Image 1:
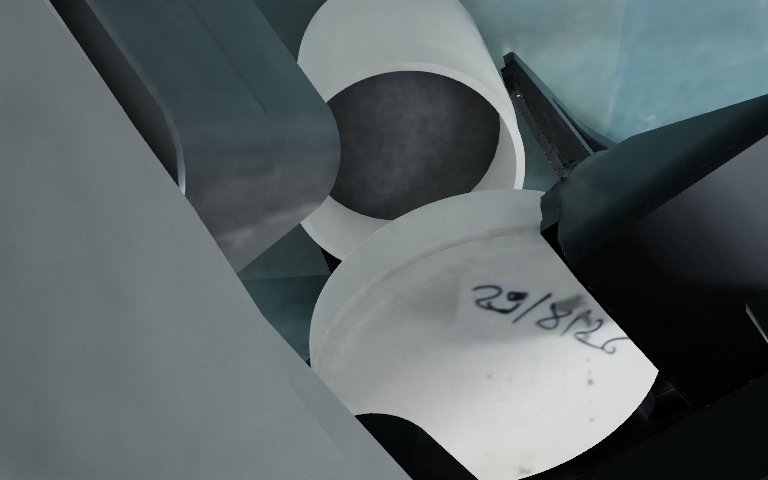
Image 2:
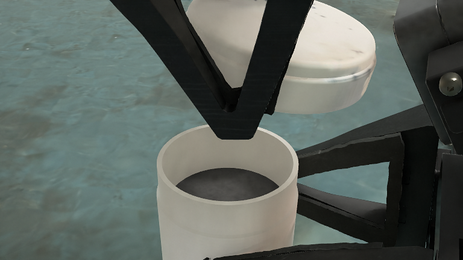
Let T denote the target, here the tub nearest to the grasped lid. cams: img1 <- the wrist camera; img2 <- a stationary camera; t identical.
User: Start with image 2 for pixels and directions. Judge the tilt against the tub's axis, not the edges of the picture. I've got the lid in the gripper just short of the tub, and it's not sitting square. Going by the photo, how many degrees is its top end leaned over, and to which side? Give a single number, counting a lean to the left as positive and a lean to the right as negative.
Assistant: -9°
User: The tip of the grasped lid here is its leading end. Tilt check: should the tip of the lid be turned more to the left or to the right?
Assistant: right
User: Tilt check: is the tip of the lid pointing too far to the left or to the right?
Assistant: left
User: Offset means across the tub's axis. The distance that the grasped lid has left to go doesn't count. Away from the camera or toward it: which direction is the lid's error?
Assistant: Toward the camera.
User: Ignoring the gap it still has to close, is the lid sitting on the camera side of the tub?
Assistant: Yes
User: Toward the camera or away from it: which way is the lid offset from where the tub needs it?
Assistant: Toward
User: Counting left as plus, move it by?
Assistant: 14.7 mm
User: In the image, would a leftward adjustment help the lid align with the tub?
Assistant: Yes
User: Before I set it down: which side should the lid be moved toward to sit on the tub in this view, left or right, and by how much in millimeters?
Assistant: Left, 14.7 millimeters
